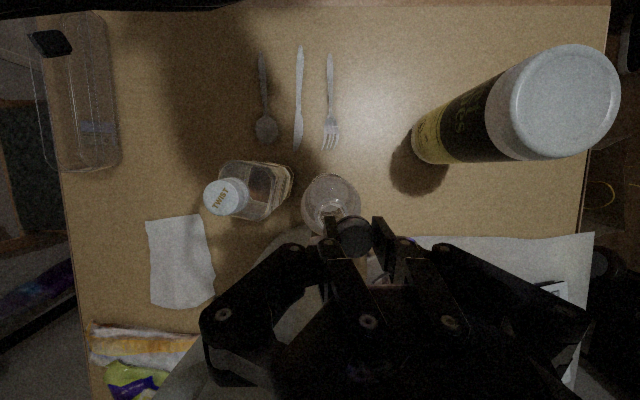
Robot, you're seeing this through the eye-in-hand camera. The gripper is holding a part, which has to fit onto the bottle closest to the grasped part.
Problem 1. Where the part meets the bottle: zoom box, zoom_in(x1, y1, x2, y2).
zoom_in(280, 180, 390, 290)
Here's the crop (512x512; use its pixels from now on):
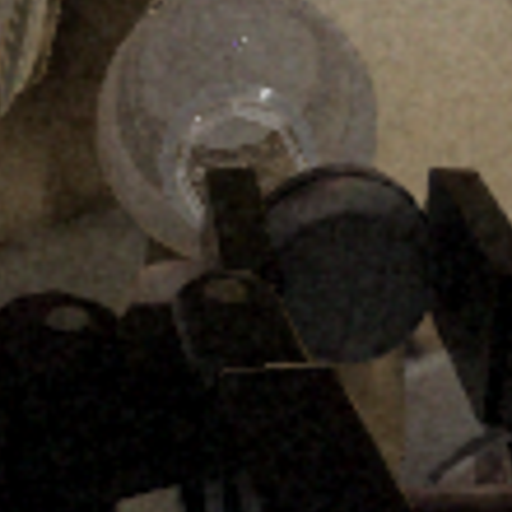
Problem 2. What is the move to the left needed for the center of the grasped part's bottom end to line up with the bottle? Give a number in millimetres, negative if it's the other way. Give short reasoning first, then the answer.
Leading end at (336, 254), bottle at (239, 171)
Gap along the axis ≈ 39.0 mm
Pushed straight on, it lands at (312, 196)
Its miss has a component of 73.0 px to the right
Scale that way ≈ 5.3 px/mm
Offset = 73.0 / 5.3 = 13.8 mm
=> 13.8
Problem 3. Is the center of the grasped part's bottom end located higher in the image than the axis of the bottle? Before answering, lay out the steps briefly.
Leading end at (336, 254), bottle at (239, 171)
Gap along the axis ≈ 39.0 mm
Pushed straight on, it lands at (312, 196)
Its miss has a component of 24.2 px toward the bottom of the picture
Scale that way ≈ 5.18 px/mm
Offset = 24.2 / 5.18 = 4.7 mm
=> No
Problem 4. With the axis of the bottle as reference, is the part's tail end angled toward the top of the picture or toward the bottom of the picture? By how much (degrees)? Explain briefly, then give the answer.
Leading end at (336, 254)
10 mm back along its center line: (348, 284)
If it were straight, that would be at (344, 273)
The difference has a component of 11.7 px toward the bottom of the picture
At about 6.64 px/mm, that's 11.7 / 6.64 = 1.8 mm
Its tail end leans asin(1.8 / 10) = 10° that way, so its leading end points toward the top of the picture
=> Down, 10°
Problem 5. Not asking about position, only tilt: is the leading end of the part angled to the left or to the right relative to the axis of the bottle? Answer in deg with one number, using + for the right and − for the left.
-3
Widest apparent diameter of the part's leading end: 191 px
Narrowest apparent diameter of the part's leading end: 173 px
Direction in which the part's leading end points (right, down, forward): [-0.04, -0.31, 0.95]
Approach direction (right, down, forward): [0.02, -0.14, 0.99]
